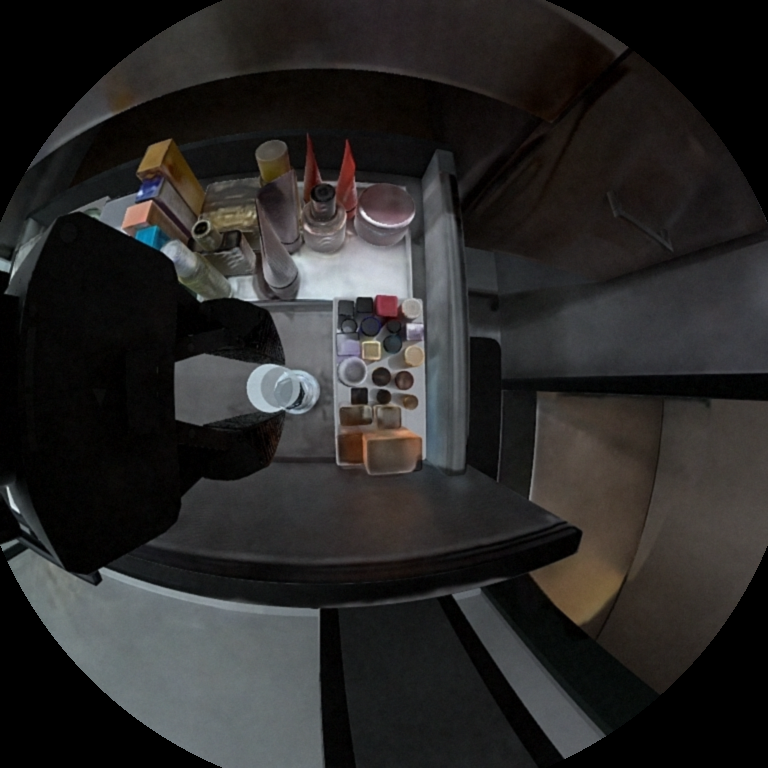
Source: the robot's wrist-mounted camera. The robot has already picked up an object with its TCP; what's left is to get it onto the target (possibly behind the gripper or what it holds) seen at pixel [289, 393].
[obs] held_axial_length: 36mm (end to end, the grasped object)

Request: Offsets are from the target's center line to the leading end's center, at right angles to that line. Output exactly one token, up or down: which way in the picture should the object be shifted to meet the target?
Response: down
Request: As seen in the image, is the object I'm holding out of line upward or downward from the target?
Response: upward
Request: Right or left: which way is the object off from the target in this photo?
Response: It's off to the left.
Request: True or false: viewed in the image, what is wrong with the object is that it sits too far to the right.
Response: False
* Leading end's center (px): (280, 387)
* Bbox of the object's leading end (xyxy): [260, 367, 300, 407]
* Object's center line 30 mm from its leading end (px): (271, 388)
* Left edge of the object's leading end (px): (260, 387)
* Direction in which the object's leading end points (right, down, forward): [-0.16, 0.00, 0.99]
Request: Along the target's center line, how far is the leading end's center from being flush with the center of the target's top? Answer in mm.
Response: Can't tell exactly from nearly end-on: roughly 6 to 30 mm. A look from the side would help.
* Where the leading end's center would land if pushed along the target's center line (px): (282, 387)
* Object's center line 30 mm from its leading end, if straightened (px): (271, 388)
